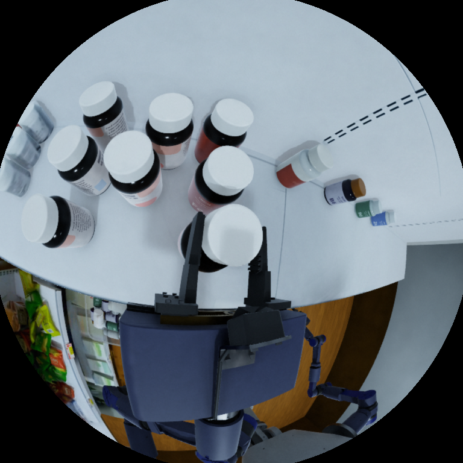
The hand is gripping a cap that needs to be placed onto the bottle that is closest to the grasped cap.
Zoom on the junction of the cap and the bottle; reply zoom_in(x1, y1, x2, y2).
zoom_in(180, 200, 300, 320)
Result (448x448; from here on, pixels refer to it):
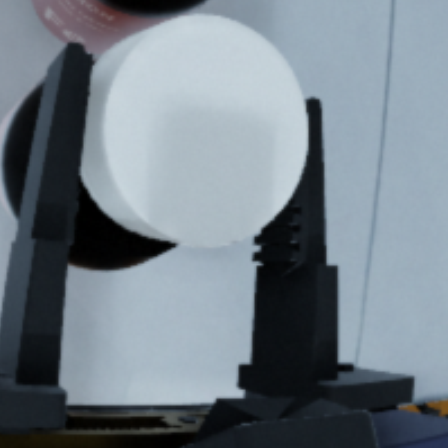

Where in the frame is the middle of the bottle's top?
(138, 167)

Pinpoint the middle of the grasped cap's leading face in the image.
(175, 133)

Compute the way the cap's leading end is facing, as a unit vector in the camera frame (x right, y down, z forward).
[-0.44, 0.06, 0.90]

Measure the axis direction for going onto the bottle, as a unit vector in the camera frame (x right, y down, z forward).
[-0.35, 0.06, 0.93]

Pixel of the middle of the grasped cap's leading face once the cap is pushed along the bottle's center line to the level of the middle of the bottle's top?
(170, 133)

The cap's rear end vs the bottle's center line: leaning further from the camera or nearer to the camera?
Further

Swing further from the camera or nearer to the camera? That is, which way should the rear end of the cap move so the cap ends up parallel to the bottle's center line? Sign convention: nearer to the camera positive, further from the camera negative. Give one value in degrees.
5.1

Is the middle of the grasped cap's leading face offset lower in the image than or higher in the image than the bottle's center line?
Higher

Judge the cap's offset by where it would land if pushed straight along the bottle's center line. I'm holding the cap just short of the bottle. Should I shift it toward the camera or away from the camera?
I should shift it toward the camera.

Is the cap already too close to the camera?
No

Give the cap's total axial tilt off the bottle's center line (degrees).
5.1 deg
